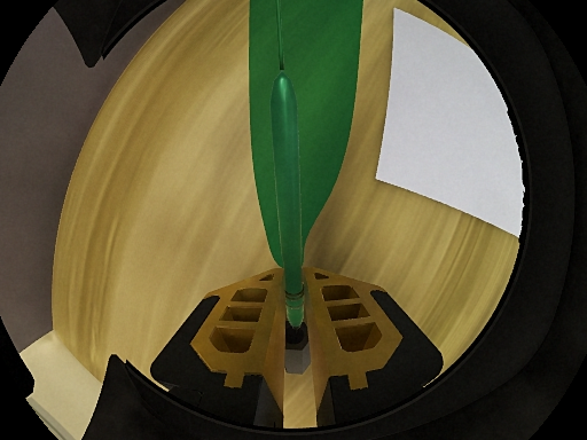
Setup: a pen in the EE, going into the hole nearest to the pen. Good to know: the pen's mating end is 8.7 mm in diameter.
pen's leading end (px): (296, 329)
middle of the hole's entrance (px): (293, 335)
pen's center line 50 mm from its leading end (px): (292, 273)
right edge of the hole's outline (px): (304, 334)
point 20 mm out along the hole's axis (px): (292, 318)
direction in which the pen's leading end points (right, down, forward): [0.04, 0.83, 0.56]
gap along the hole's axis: 1.3 mm
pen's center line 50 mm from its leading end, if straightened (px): (293, 273)
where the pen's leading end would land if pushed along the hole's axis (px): (296, 330)
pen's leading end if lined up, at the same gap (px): (293, 334)
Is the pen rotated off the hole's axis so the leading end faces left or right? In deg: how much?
0 degrees
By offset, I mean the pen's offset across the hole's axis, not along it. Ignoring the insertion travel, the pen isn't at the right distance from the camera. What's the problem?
It's too far from the camera.
